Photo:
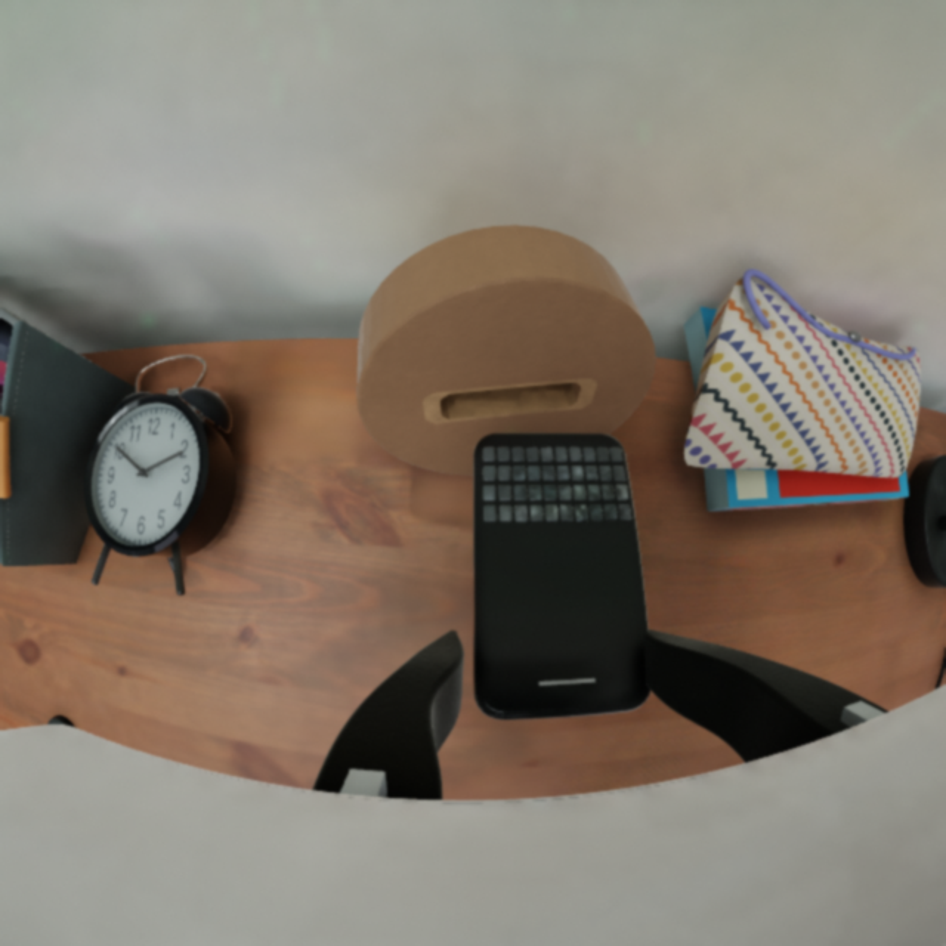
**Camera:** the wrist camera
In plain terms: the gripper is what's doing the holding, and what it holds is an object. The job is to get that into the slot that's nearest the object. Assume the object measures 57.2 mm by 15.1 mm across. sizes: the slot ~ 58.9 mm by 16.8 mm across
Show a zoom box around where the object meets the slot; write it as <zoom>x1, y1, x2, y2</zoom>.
<zoom>230, 260, 760, 790</zoom>
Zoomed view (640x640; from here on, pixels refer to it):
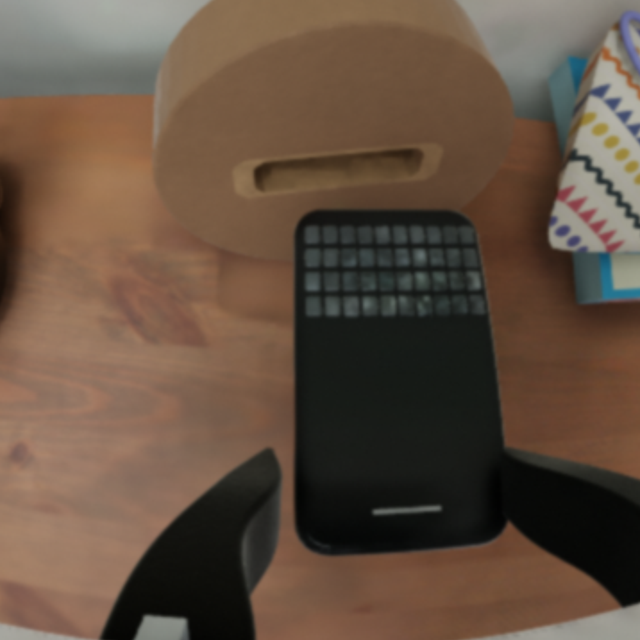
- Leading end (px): (384, 216)
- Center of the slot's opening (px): (339, 170)
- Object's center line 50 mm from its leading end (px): (396, 371)
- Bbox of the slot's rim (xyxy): [254, 148, 423, 192]
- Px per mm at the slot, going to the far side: 1.7
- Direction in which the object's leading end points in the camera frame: [0.00, -0.89, 0.45]
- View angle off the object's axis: 60°
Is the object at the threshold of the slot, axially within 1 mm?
No
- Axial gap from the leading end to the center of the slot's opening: 23.6 mm
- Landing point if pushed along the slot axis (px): (368, 158)
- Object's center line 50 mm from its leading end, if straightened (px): (420, 366)
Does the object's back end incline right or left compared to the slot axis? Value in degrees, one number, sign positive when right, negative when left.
-8
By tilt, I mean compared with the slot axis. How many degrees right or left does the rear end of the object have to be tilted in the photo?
8° right.
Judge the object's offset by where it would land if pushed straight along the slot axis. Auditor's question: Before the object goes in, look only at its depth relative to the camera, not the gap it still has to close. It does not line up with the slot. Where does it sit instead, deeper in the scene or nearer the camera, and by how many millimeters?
Nearer the camera, 2.4 mm
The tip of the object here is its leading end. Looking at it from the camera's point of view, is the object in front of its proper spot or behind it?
front
